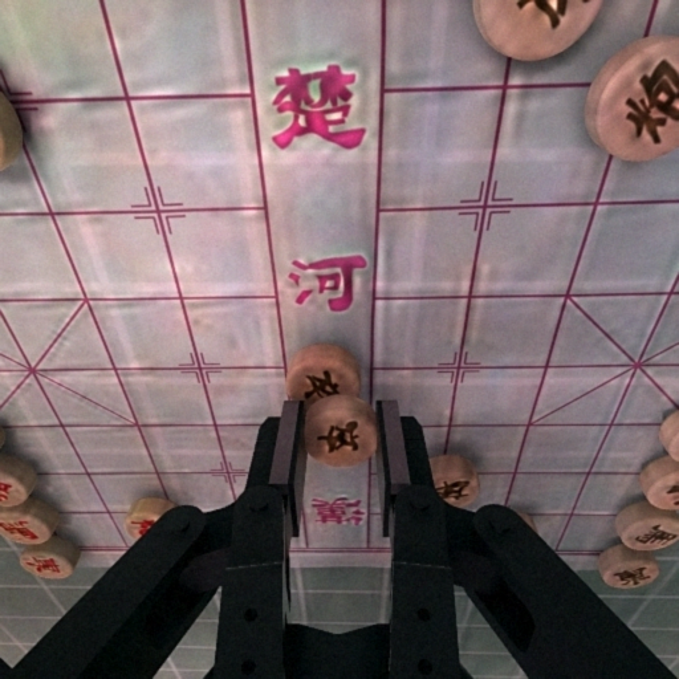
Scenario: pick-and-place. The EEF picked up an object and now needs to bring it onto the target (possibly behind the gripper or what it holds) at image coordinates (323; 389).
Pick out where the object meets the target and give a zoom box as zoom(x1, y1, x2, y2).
zoom(210, 290, 420, 500)
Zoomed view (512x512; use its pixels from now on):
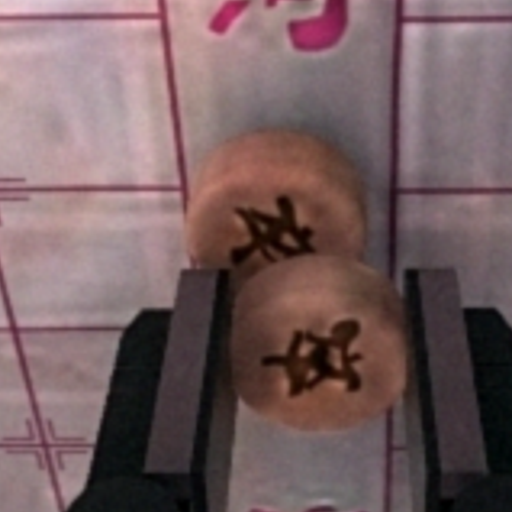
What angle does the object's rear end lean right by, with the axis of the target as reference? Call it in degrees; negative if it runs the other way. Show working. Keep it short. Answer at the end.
Leading end at [319, 319]
10 mm back along its center line: [318, 370]
If it were straight, that would be at [318, 375]
The difference has a component of 0.4 px right
At about 7.53 px/mm, that's 0.4 / 7.53 = 0.1 mm
Its rear end leans asin(0.1 / 10) = 1° that way, so its leading end points left
Answer: 1
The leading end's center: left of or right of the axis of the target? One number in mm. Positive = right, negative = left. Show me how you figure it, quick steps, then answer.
Leading end at [319, 319], target at [275, 242]
Gap along the axis ≈ 3.0 mm
Pushed straight on, it lands at [320, 303]
Its miss has a component of 47.1 px right
Scale that way ≈ 7.2 px/mm
Offset = 47.1 / 7.2 = 6.5 mm
Answer: 6.5
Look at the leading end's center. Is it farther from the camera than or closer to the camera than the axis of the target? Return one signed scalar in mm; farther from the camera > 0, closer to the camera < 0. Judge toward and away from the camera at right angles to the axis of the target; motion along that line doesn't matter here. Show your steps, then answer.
Leading end at [319, 319], target at [275, 242]
Gap along the axis ≈ 3.0 mm
Pushed straight on, it lands at [320, 303]
Its miss has a component of 59.5 px farther from the camera
Scale that way ≈ 5.22 px/mm
Offset = 59.5 / 5.22 = 11.4 mm
Answer: 11.4
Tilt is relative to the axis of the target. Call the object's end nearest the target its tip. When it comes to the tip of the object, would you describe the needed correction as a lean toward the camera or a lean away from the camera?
Toward
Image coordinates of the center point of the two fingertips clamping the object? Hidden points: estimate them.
[319, 353]
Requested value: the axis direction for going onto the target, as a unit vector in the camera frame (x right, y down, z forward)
[0.02, -0.60, 0.80]
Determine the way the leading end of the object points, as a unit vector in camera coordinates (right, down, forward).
[0.01, -0.53, 0.85]
